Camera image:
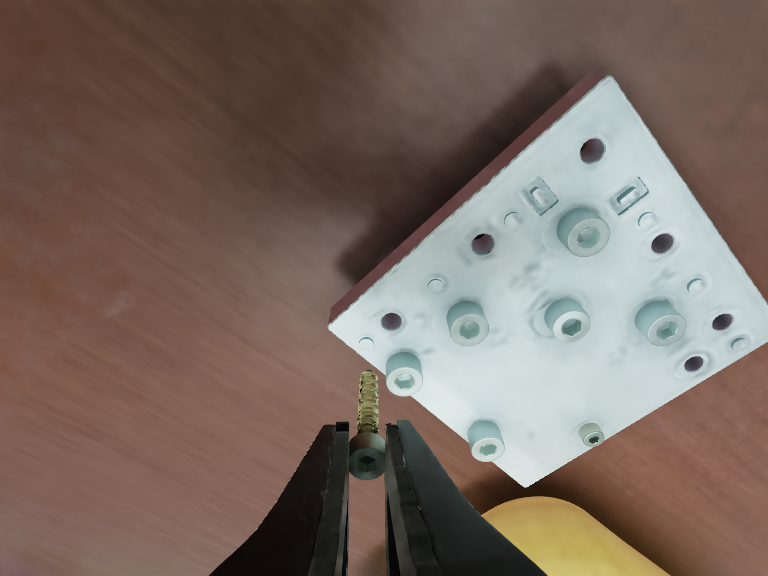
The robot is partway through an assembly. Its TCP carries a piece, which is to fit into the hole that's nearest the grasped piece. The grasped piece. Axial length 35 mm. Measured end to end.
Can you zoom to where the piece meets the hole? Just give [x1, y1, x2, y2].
[240, 260, 450, 470]
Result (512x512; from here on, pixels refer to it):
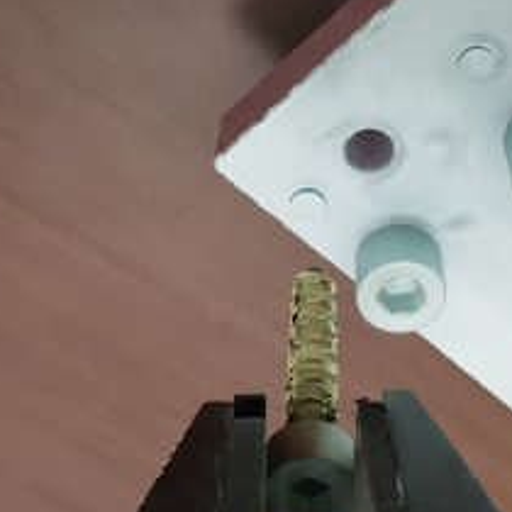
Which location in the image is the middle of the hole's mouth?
(369, 150)
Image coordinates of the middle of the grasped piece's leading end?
(314, 282)
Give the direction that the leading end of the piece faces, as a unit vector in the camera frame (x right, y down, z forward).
[-0.02, -0.32, 0.95]
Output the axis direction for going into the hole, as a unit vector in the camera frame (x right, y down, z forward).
[-0.01, -0.46, 0.89]
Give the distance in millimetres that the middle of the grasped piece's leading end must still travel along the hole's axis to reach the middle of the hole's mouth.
30.5 mm
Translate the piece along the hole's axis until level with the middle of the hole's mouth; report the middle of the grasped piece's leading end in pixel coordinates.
(318, 139)
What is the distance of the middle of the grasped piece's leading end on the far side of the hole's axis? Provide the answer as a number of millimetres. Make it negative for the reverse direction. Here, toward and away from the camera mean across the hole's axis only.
-1.9
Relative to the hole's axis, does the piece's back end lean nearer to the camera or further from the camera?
nearer
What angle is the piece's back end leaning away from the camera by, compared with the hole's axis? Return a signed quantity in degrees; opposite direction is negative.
-9
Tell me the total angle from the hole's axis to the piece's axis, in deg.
9
